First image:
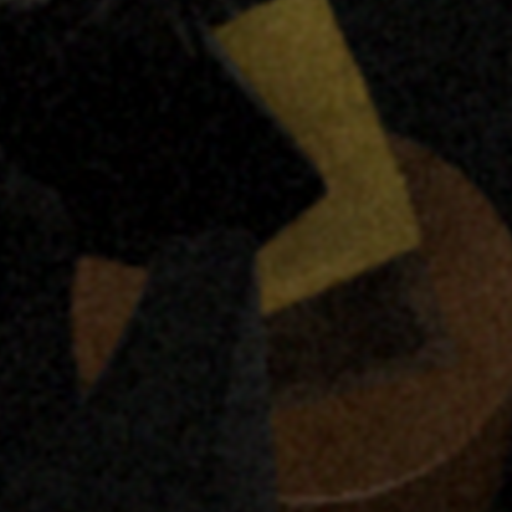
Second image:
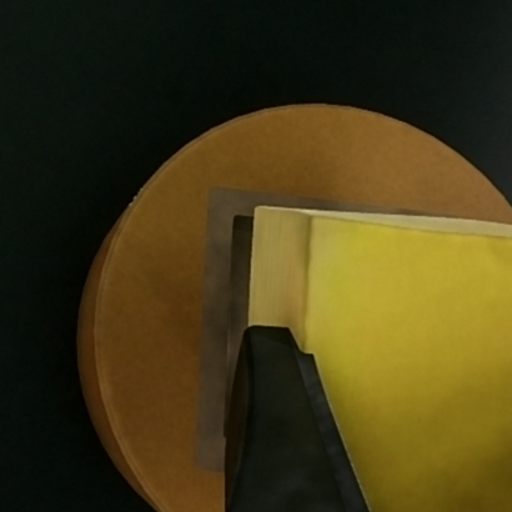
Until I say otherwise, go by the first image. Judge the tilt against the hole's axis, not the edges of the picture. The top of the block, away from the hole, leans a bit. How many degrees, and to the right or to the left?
14° to the left

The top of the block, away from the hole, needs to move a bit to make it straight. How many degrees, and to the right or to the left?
14° to the right

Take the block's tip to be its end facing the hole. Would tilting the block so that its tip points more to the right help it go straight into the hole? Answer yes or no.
no

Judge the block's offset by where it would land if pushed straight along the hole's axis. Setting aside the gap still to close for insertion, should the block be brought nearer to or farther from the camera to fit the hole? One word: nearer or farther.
nearer

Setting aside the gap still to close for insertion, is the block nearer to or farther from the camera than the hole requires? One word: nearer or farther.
farther

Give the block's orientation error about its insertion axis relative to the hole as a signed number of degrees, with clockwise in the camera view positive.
-2°

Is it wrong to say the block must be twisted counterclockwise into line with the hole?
Yes
